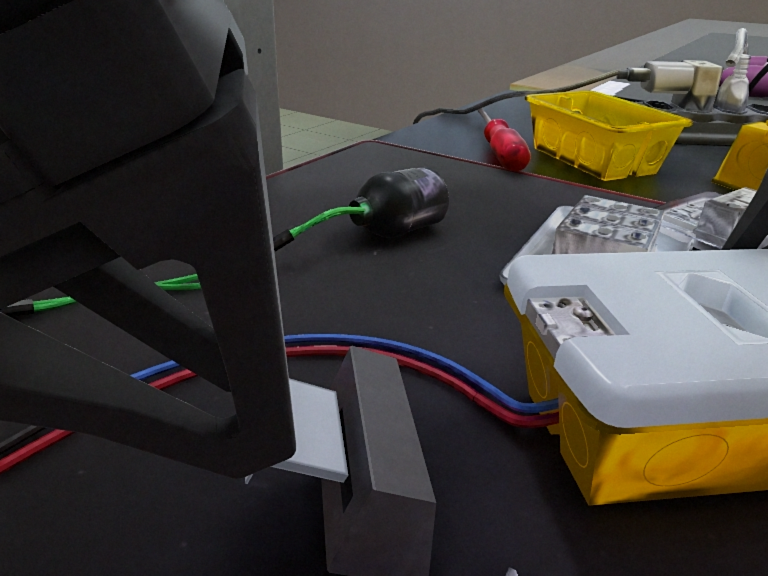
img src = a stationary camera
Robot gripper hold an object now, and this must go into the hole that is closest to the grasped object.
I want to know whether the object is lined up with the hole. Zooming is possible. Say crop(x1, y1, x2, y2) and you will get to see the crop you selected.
crop(240, 340, 470, 570)
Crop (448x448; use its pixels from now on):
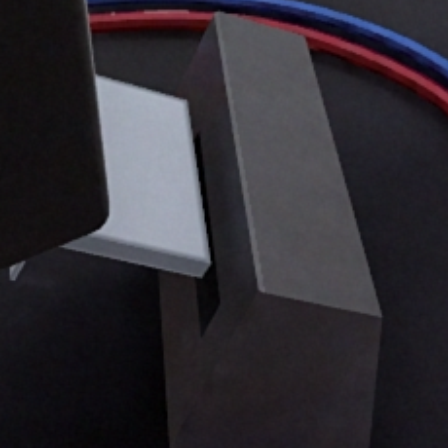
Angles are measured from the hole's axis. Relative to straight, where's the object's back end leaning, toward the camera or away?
It's leaning toward the camera.
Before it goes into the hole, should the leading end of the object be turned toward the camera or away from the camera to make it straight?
toward
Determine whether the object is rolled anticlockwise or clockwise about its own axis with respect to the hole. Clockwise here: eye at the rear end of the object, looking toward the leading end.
Clockwise
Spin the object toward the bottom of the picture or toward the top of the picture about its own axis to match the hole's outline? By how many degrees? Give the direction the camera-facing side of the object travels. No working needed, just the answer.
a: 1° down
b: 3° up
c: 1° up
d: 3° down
b
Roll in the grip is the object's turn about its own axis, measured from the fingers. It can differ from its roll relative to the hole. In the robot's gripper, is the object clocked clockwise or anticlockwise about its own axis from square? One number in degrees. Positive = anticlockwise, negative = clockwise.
1
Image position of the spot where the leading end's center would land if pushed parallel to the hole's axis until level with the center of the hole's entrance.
(222, 189)
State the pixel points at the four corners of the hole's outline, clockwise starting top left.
(199, 130), (220, 303), (201, 338), (183, 161)
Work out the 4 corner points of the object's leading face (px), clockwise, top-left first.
(187, 100), (210, 263), (201, 277), (179, 113)
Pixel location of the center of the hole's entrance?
(200, 225)
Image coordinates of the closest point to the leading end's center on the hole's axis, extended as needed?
(171, 219)
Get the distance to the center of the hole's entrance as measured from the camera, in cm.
15.3 cm
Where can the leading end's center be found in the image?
(193, 182)
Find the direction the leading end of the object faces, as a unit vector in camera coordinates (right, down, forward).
[0.87, 0.32, 0.38]
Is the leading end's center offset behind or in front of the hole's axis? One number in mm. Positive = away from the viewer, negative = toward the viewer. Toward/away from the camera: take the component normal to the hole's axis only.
-6
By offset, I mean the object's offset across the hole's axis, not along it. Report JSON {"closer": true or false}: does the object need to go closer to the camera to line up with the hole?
{"closer": false}
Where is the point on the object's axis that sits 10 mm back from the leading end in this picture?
(119, 163)
